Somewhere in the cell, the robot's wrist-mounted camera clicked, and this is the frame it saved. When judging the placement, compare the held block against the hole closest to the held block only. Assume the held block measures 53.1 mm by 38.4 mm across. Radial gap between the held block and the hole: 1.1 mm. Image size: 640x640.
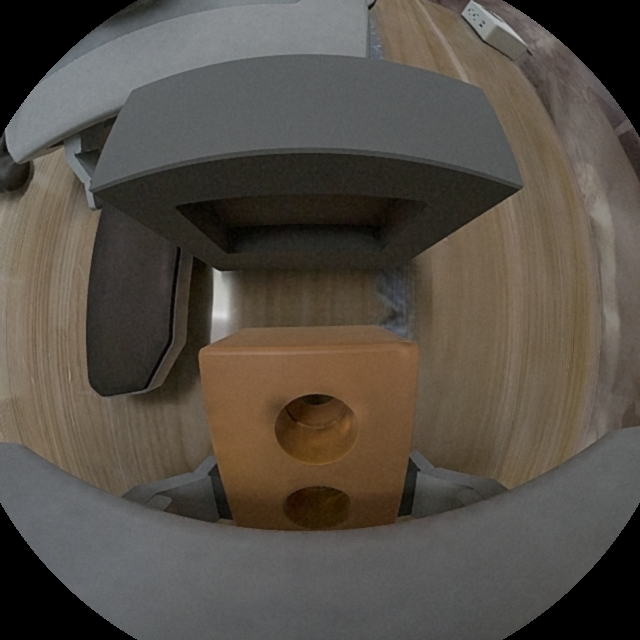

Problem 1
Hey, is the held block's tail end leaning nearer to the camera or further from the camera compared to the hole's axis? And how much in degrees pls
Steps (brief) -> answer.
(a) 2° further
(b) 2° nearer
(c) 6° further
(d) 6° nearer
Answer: Leading end at [309, 334]
50 mm back along its center line: [314, 472]
If it were straight, that would be at [312, 481]
The difference has a component of 8.6 px further from the camera
At about 1.54 px/mm, that's 8.6 / 1.54 = 5.6 mm
Its tail end leans asin(5.6 / 50) = 6° that way, so its leading end points nearer to the camera
Answer: c
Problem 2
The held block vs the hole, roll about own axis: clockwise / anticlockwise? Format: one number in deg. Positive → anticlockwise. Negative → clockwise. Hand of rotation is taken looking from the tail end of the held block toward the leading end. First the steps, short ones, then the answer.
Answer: Across its leading end, its midline runs from [223, 335] to [396, 331]
Matched to the hole, that would run from [222, 335] to [395, 331]
So it's rolled about 1° anticlockwise
Answer: 1
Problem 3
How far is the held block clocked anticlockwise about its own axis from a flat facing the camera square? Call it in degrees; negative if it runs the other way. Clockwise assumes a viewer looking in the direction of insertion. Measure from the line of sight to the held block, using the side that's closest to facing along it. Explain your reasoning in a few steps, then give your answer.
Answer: Across its leading end, its midline runs from [223, 335] to [396, 331]
Square to the camera, that would run from [222, 335] to [395, 331]
So it's rolled about 1° anticlockwise
Answer: 1
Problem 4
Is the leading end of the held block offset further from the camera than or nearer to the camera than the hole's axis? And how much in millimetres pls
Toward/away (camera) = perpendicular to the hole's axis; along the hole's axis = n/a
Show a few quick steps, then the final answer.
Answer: Leading end at [309, 334], hole at [301, 230]
Gap along the axis ≈ 28.4 mm
Pushed straight in, it lands at [308, 240]
Its miss has a component of 10.1 px further from the camera
Scale that way ≈ 1.18 px/mm
Offset = 10.1 / 1.18 = 8.6 mm
Answer: 8.6 mm further
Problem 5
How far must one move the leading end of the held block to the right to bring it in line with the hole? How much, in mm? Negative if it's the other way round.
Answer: -1.9
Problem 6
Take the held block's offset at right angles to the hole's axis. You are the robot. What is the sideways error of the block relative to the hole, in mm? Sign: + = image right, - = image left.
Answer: +1.9 mm
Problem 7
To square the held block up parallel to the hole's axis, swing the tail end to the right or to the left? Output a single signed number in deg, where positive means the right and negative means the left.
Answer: -1
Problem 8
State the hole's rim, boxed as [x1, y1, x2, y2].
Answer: [172, 202, 430, 254]
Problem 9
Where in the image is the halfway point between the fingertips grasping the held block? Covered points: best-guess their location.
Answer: [314, 475]
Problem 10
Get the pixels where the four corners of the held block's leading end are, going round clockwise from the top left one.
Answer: [195, 347], [240, 327], [380, 324], [421, 342]
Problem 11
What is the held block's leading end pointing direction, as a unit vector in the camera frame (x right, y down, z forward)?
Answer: [-0.02, -1.00, -0.09]
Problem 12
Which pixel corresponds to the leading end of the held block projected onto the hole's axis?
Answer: [302, 335]
